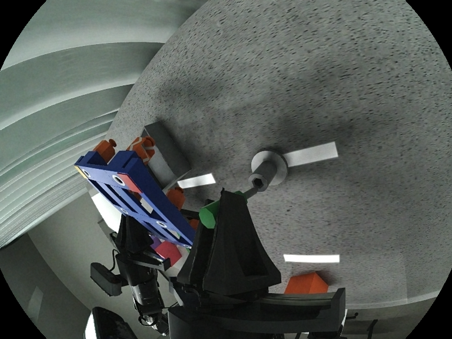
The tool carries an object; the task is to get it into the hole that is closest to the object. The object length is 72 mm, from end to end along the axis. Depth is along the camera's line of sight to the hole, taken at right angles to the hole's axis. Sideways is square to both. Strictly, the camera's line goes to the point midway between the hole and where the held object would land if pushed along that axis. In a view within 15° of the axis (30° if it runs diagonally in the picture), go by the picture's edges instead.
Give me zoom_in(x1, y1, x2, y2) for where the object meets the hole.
zoom_in(220, 150, 320, 250)
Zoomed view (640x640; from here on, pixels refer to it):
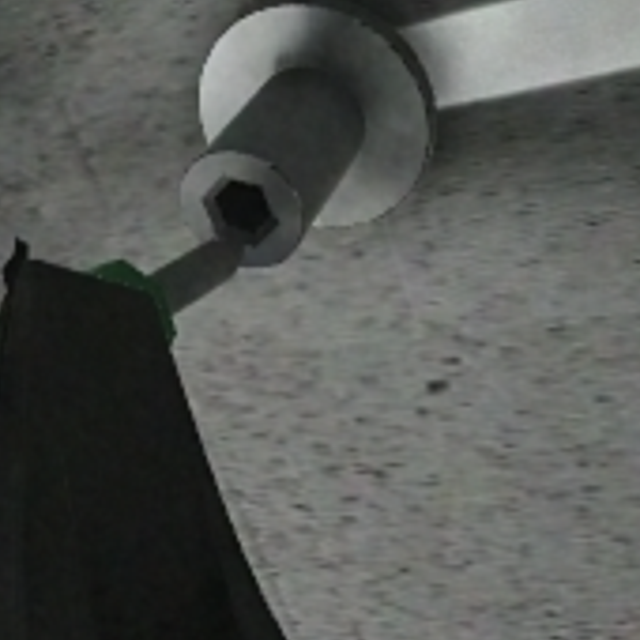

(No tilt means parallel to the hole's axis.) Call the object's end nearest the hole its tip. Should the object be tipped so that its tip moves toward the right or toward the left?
Its tip should move toward the left.

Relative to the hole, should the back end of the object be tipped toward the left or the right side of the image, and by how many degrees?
Toward the right side, 12 degrees

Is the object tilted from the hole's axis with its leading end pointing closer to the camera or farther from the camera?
farther

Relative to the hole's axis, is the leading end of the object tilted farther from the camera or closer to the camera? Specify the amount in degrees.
farther, 7°

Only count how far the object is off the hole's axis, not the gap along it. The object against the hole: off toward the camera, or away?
away

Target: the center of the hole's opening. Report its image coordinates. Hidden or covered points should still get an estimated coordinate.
[239, 211]

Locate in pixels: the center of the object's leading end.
[239, 247]

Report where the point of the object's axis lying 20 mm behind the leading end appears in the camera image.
[171, 288]

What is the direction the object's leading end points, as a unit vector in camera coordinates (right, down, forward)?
[0.63, -0.21, 0.75]

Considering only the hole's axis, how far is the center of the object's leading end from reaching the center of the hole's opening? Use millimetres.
4.5 mm

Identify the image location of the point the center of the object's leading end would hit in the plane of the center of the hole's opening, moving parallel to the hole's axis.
[249, 233]

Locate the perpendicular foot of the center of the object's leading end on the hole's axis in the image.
[228, 225]
